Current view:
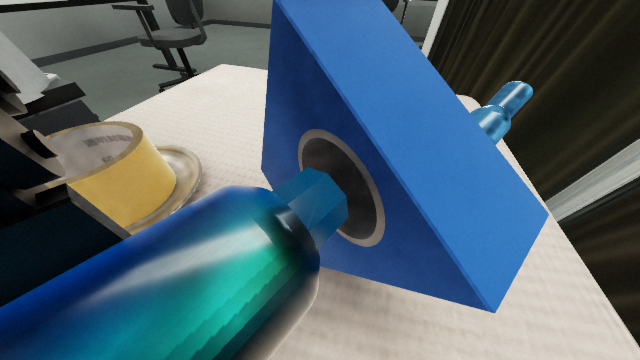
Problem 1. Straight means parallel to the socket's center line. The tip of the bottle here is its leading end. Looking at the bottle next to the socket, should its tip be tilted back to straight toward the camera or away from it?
Its tip should be tilted back toward the camera.
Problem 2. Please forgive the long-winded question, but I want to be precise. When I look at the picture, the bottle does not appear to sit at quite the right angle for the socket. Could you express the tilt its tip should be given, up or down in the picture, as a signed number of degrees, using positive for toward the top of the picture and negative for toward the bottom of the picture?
-8°
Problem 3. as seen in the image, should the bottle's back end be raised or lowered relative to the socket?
it should be raised.
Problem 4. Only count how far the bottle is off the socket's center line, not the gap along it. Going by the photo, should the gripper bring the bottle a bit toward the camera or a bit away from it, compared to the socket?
A bit away from the camera, 4.7 mm.
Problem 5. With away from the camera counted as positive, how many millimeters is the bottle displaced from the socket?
-4.7 mm
